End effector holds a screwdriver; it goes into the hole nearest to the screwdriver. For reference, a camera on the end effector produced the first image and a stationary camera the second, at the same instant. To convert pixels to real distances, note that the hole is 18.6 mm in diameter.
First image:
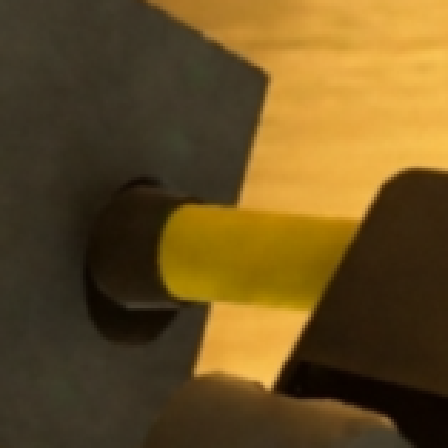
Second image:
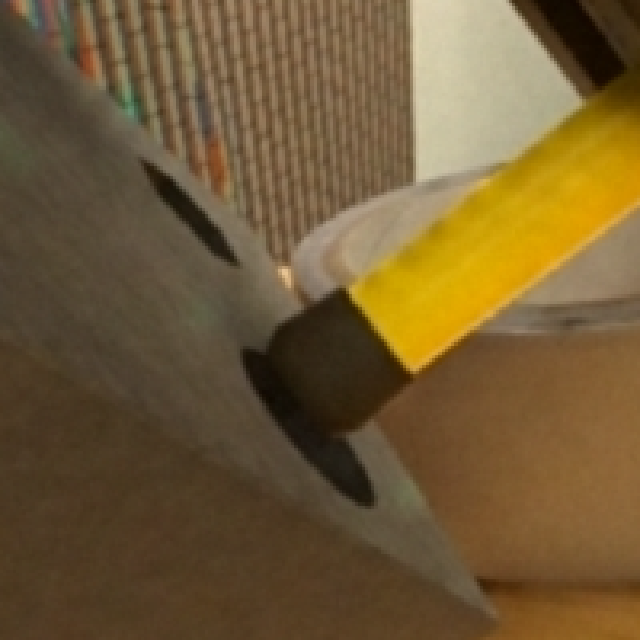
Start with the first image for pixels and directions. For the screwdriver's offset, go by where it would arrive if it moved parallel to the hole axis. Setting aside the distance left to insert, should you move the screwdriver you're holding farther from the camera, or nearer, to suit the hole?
Farther
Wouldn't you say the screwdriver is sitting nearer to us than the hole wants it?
Yes
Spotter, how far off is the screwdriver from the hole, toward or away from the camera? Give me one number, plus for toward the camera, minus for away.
+4.4 mm
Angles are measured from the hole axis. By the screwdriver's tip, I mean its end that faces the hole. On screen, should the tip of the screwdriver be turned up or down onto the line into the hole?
up
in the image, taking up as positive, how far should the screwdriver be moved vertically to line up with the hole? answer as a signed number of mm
-1.2 mm
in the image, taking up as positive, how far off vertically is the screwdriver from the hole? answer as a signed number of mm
+1.2 mm
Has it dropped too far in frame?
No
